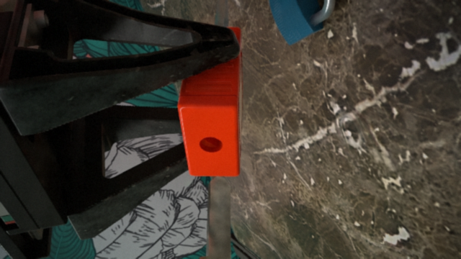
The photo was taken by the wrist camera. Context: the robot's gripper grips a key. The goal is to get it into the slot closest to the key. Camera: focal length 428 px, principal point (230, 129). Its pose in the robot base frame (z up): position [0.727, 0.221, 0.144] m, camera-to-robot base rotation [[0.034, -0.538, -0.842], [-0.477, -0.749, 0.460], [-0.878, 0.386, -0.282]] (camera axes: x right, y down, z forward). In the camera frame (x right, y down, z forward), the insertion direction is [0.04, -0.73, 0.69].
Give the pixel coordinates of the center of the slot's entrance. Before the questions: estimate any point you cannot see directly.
(211, 144)
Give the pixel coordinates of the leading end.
(219, 177)
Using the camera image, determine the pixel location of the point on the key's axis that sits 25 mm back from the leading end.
(218, 247)
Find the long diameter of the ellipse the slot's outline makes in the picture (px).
23 px
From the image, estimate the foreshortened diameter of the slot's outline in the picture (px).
15 px
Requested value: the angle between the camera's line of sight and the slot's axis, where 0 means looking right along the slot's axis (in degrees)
49.0°
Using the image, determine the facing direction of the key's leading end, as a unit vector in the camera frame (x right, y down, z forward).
[0.00, -0.75, 0.66]
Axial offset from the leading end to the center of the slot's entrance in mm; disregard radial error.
14.5 mm
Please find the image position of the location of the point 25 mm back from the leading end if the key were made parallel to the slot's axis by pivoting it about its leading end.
(214, 245)
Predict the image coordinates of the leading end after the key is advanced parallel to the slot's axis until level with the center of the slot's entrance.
(221, 145)
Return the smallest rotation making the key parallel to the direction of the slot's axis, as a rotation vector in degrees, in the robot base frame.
[-3, 0, 2]
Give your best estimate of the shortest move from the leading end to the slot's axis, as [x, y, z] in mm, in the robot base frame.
[0.0, 2.0, 3.3]
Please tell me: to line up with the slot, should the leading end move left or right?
left
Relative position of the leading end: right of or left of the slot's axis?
right
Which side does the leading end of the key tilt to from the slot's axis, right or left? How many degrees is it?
left, 2.8°
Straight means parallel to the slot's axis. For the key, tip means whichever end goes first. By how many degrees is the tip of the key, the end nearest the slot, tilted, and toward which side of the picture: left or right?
2.8° to the left
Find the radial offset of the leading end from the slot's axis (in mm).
3.9 mm
